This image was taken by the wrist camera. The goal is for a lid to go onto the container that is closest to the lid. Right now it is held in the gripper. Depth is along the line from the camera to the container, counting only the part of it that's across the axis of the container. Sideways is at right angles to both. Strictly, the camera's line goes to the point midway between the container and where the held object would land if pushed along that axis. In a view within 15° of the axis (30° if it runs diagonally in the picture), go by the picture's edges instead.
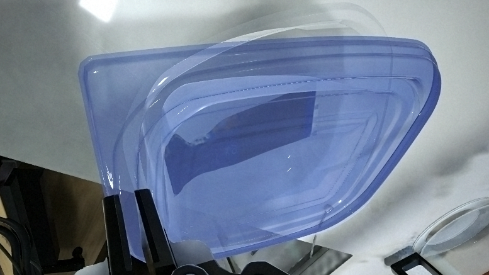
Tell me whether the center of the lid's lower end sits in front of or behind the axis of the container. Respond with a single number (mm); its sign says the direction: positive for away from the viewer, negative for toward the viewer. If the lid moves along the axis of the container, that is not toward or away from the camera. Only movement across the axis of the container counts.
-21.7
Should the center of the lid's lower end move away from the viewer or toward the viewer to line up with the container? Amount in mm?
21.7 mm away
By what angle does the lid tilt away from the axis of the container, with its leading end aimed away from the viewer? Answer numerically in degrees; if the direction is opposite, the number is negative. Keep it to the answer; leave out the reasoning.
-6
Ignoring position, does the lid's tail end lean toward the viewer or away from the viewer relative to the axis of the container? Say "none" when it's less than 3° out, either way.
Away
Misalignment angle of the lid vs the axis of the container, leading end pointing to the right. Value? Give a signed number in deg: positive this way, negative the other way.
-1
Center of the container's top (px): (283, 182)
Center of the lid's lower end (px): (272, 173)
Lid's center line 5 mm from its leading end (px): (277, 180)
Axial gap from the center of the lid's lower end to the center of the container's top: 9.5 mm
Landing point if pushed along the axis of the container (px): (263, 163)
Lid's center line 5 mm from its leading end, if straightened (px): (277, 179)
